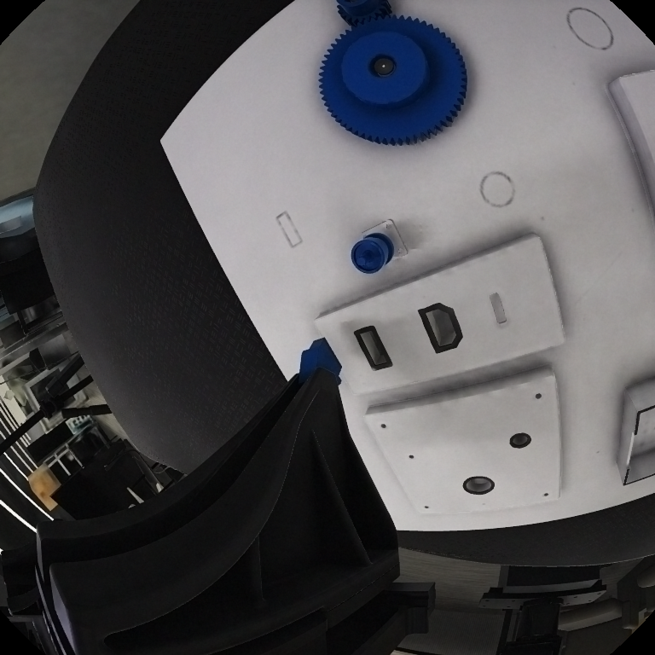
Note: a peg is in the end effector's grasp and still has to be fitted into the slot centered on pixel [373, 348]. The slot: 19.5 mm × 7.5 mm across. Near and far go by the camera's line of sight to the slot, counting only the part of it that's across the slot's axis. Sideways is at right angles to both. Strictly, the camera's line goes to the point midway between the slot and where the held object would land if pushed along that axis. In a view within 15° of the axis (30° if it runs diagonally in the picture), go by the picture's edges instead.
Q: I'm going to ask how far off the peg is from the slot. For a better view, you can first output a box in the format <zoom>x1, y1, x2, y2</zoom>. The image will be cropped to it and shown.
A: <zoom>250, 240, 410, 400</zoom>
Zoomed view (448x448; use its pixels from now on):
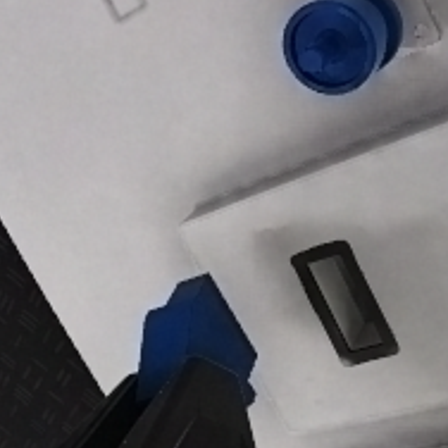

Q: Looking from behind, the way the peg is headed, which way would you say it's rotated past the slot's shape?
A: Clockwise.

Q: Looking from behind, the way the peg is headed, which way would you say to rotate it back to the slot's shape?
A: Counterclockwise.

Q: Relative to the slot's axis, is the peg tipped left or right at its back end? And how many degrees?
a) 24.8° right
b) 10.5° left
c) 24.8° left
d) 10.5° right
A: d

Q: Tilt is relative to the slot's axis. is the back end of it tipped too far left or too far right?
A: right

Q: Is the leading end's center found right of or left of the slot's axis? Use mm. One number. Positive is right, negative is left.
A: -16.7

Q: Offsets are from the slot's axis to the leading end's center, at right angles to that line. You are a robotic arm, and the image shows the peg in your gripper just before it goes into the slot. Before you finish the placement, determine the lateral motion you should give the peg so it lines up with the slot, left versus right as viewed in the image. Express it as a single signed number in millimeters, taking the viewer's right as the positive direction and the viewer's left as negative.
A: +16.7 mm

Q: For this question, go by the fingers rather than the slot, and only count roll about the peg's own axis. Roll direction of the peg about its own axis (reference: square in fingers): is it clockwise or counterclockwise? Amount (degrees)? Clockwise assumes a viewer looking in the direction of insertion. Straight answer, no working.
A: clockwise, 1.5°

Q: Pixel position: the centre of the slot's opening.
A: [344, 305]

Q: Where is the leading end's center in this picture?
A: [218, 319]

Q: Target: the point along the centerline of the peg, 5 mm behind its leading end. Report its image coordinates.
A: [210, 336]

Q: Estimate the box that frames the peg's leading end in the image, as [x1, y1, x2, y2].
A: [177, 272, 258, 363]

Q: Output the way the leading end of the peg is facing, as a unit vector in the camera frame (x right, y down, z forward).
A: [0.26, -0.51, 0.82]

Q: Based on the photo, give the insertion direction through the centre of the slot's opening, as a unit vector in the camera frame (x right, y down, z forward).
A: [0.42, -0.43, 0.80]

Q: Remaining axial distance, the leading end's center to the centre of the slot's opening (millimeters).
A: 14.6 mm

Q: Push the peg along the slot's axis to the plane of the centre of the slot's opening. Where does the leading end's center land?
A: [251, 280]
